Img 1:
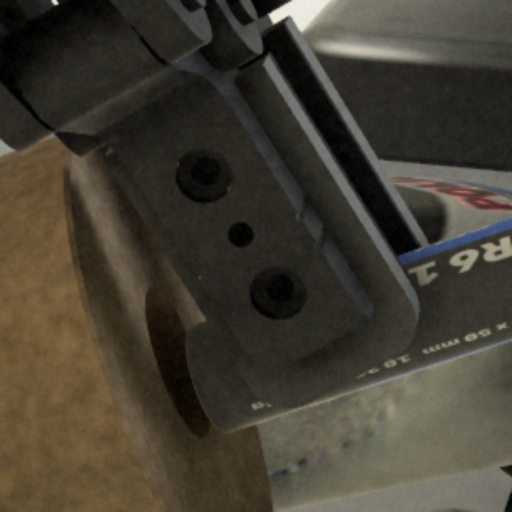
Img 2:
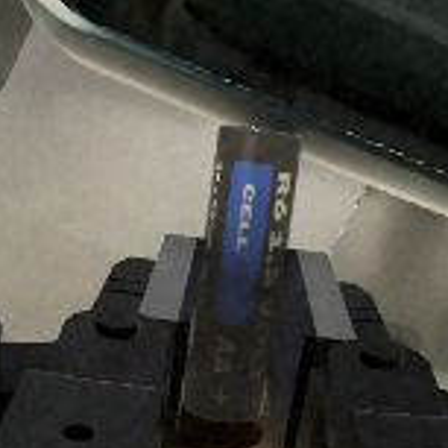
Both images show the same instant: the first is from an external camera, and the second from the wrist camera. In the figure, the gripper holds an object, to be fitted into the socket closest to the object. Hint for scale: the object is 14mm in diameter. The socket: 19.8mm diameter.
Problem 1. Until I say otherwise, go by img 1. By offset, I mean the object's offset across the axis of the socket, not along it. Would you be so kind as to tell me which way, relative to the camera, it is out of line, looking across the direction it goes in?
Toward the camera
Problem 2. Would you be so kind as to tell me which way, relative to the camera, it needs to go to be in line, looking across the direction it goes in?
Away from the camera
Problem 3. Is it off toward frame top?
No
